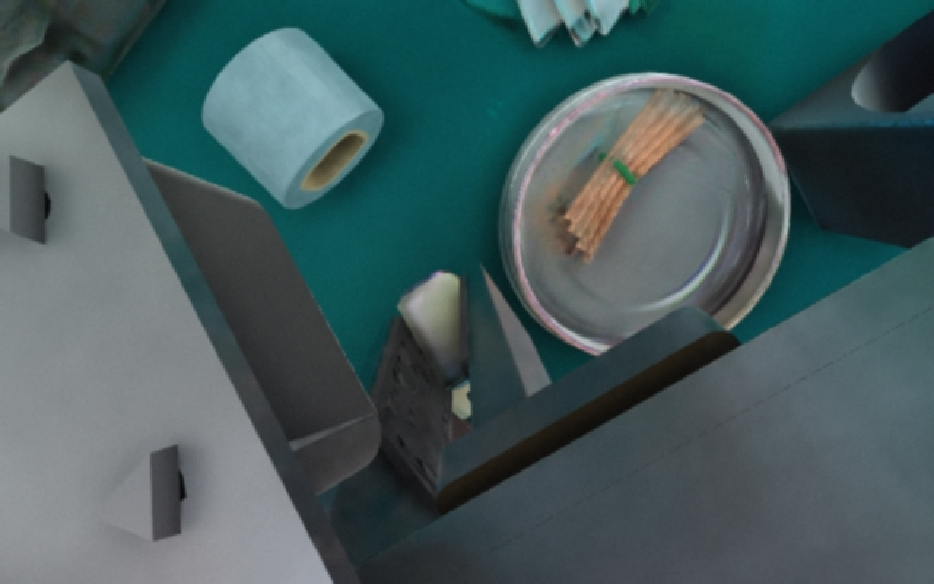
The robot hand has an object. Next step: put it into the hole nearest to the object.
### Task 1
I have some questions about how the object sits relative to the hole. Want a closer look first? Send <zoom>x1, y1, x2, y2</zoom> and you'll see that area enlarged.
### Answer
<zoom>200, 120, 560, 480</zoom>
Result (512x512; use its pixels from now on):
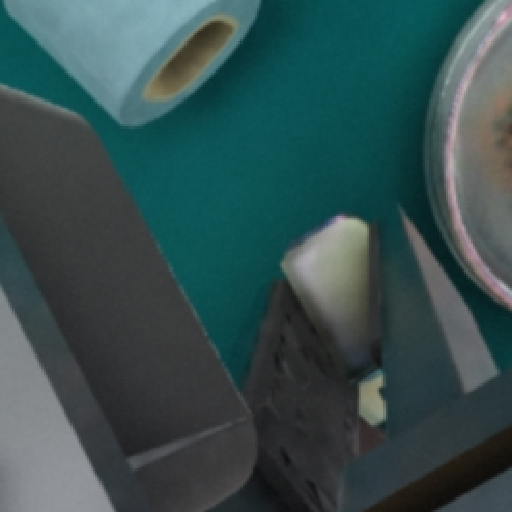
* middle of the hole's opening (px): (192, 58)
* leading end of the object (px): (320, 234)
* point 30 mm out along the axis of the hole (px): (318, 184)
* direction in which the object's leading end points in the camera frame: [-0.50, -0.84, 0.22]
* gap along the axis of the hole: 36.1 mm
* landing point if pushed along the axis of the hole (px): (170, 85)
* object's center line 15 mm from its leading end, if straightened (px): (381, 296)
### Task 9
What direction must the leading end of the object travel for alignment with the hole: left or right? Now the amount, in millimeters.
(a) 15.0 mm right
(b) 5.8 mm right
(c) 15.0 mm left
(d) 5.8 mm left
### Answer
b
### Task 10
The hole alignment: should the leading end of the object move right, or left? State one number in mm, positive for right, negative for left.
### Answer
5.8
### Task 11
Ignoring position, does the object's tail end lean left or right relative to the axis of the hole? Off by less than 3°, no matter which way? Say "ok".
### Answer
left
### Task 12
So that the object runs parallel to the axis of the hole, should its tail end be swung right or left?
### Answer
right
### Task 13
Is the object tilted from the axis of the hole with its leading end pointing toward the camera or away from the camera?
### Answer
away
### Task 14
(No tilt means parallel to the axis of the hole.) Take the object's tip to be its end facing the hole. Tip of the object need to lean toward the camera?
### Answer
Yes
